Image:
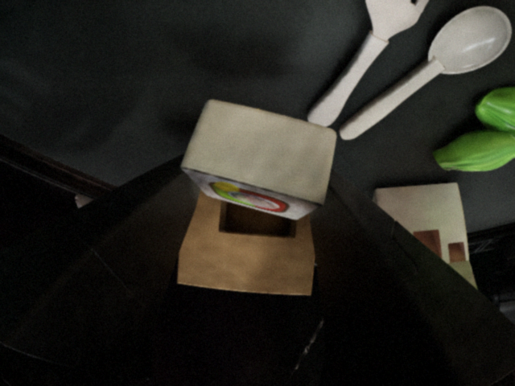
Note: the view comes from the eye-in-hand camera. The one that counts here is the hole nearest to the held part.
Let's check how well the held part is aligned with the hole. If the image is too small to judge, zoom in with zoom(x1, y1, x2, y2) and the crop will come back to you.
zoom(180, 110, 340, 270)
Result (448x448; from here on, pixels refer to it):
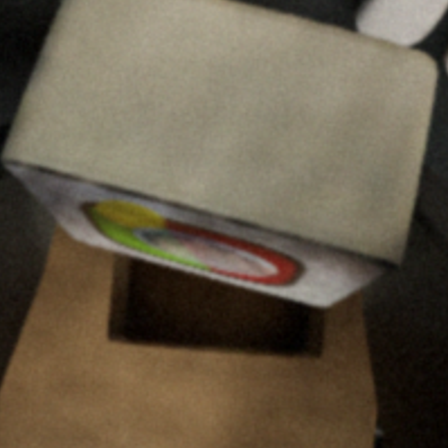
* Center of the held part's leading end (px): [218, 201]
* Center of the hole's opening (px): [219, 287]
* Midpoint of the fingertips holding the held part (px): [230, 153]
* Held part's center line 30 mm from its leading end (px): [220, 123]
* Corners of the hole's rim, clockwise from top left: [118, 214], [330, 231], [321, 359], [106, 342]
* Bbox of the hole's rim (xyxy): [106, 214, 330, 359]
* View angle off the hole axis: 3°
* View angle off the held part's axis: 15°
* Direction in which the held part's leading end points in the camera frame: [-0.01, 0.21, 0.98]

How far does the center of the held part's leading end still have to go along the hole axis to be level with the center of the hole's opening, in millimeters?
Can't tell exactly from nearly end-on: roughly 18 to 31 mm. A side view would settle it.
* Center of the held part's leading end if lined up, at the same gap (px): [219, 277]
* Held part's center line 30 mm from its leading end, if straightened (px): [218, 147]
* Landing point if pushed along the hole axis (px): [218, 227]

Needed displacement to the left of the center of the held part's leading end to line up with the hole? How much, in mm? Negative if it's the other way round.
0

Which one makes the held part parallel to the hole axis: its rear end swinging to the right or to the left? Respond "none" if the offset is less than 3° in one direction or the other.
none

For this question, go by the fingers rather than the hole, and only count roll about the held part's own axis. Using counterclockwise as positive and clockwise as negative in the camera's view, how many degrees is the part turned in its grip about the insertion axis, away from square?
-10°

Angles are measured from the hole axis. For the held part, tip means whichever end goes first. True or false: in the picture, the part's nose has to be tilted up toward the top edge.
True

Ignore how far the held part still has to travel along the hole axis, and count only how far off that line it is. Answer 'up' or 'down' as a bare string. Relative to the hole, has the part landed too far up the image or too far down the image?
up

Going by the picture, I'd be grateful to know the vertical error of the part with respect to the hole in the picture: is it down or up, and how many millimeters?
Up, 11 mm

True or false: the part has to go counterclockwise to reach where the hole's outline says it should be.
True.
